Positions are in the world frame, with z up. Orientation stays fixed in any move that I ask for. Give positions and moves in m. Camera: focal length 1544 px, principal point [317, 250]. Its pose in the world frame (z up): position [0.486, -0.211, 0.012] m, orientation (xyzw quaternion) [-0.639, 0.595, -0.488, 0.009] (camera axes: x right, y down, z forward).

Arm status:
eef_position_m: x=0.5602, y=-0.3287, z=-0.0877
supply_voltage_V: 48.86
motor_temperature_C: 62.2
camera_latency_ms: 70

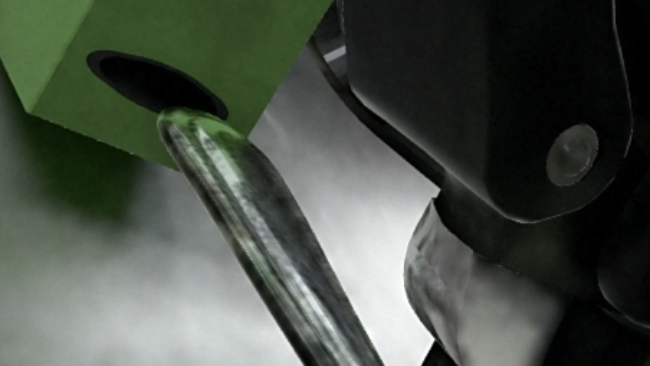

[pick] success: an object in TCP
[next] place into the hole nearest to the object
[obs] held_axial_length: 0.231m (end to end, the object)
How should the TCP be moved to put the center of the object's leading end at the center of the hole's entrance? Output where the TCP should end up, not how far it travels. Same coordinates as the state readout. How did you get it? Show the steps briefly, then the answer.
Now at x=0.5602, y=-0.3287, z=-0.0877
Move by x=0.0141, y=0.0003, z=-0.0080
x: 0.5602 + 0.0141 = 0.5743
y: -0.3287 + 0.0003 = -0.3284
z: -0.0877 - 0.0080 = -0.0957
Answer: x=0.5743, y=-0.3284, z=-0.0957
